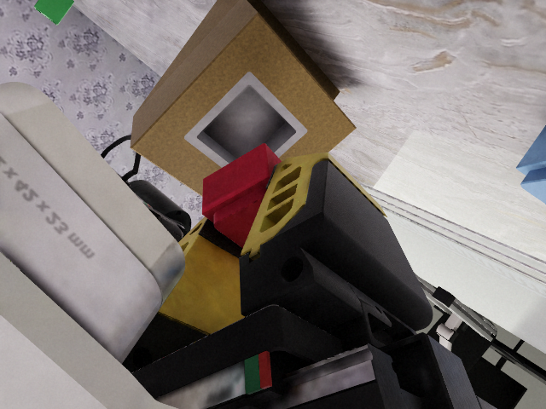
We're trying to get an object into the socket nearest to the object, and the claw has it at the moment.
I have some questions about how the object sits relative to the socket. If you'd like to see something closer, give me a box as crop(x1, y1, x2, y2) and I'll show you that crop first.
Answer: crop(140, 20, 370, 250)
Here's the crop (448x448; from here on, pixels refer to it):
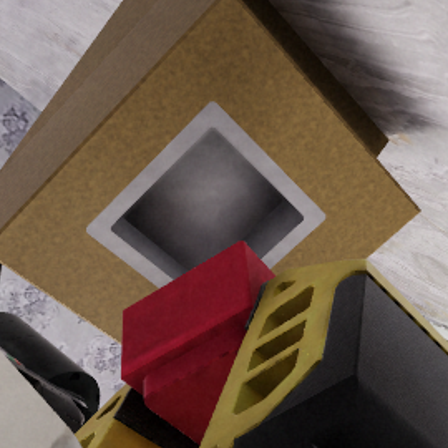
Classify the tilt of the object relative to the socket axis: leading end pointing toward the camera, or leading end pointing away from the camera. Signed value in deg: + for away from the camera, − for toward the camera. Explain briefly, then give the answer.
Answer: Leading end at (224, 318)
10 mm back along its center line: (227, 351)
If it were straight, that would be at (233, 344)
The difference has a component of 5.5 px away from the camera
At about 3.75 px/mm, that's 5.5 / 3.75 = 1.5 mm
Its back end leans asin(1.5 / 10) = 9° that way, so its leading end points toward the camera
Final answer: -9
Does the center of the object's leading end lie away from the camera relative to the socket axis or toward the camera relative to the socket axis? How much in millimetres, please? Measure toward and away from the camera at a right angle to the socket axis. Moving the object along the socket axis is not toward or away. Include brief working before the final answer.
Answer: Leading end at (224, 318), socket at (210, 223)
Gap along the axis ≈ 34.7 mm
Pushed straight in, it lands at (197, 242)
Its miss has a component of 13.8 px away from the camera
Scale that way ≈ 3.5 px/mm
Offset = 13.8 / 3.5 = 3.9 mm
Final answer: Away, 3.9 mm
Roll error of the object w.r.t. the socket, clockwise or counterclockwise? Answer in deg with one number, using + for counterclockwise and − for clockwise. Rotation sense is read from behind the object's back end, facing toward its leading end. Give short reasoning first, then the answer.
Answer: Across its leading end, its midline runs from (167, 349) to (284, 284)
Matched to the socket, that would run from (172, 352) to (280, 280)
So it's rolled about 6° clockwise
Final answer: -6
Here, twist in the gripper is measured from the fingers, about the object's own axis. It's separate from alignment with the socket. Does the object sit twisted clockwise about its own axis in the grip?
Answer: Yes
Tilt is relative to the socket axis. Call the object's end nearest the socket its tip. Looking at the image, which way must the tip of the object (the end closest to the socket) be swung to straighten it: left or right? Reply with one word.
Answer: left
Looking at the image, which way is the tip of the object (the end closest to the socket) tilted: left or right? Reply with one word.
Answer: right
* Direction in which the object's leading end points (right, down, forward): [-0.10, -0.75, 0.66]
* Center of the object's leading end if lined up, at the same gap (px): (239, 296)
